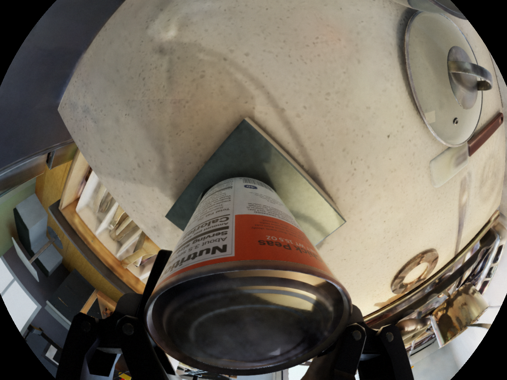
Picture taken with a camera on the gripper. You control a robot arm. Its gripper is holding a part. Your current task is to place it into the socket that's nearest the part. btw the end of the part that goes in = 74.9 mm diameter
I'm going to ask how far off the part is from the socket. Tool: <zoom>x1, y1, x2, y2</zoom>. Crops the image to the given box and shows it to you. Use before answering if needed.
<zoom>130, 110, 400, 380</zoom>
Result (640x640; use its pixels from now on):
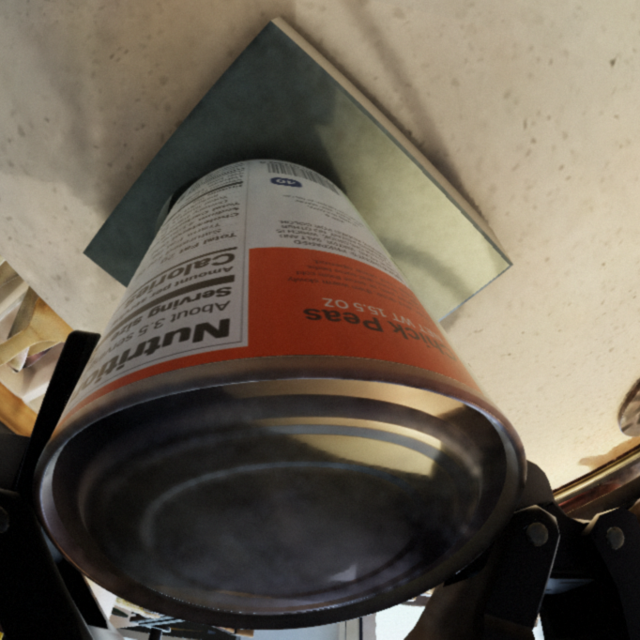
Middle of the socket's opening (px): [247, 259]
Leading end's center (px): [263, 261]
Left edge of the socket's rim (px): [154, 233]
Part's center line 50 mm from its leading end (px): [268, 339]
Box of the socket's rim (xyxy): [154, 167, 346, 331]
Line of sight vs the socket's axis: 35°
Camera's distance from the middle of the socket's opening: 17.2 cm
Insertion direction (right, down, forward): [0.07, -0.42, 0.91]
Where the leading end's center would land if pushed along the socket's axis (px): [266, 247]

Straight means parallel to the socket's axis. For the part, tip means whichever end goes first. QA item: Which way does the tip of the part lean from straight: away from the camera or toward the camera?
The tip leans 12° away from the camera.

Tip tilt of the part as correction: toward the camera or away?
As correction, the tip should be tilted 12° toward the camera.

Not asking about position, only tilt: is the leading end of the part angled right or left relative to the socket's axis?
Left

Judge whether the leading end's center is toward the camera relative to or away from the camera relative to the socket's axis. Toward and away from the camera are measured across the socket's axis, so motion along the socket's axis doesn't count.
Toward

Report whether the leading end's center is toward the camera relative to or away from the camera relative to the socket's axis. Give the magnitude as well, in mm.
Toward, 7 mm

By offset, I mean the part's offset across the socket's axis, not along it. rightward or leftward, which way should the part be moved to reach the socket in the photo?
leftward

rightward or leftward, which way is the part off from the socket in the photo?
rightward
